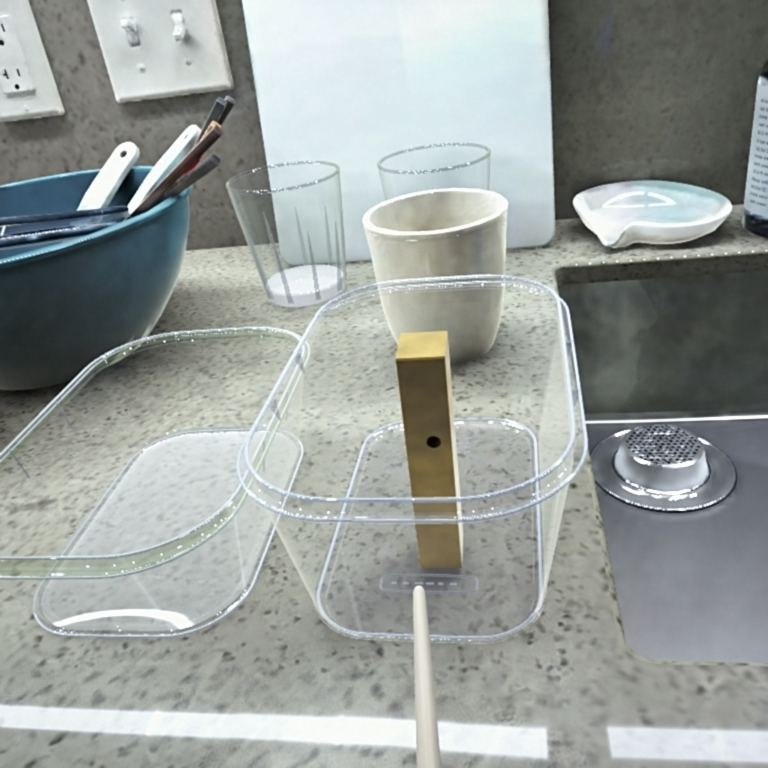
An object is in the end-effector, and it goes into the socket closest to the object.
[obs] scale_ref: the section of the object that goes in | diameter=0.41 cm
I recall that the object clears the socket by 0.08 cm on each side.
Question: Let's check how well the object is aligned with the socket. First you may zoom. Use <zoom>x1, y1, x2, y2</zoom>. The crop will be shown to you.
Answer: <zoom>270, 330, 600, 660</zoom>
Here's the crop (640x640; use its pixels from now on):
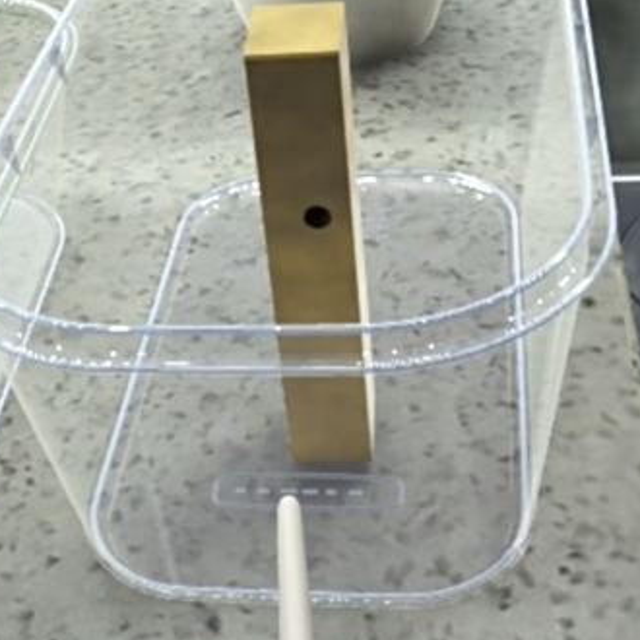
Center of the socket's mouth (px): x=317, y=217
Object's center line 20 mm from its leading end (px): x=294, y=597
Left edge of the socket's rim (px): x=303, y=215
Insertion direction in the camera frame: [0.11, -0.50, 0.86]
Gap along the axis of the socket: 77.7 mm
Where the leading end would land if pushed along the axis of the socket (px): x=317, y=214
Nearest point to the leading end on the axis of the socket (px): x=288, y=504
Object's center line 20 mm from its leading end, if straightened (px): x=278, y=605
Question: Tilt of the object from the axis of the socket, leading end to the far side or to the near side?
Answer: Far side
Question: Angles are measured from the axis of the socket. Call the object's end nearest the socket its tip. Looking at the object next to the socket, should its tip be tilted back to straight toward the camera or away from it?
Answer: Its tip should be tilted back toward the camera.
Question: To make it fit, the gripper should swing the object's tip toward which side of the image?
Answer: Right
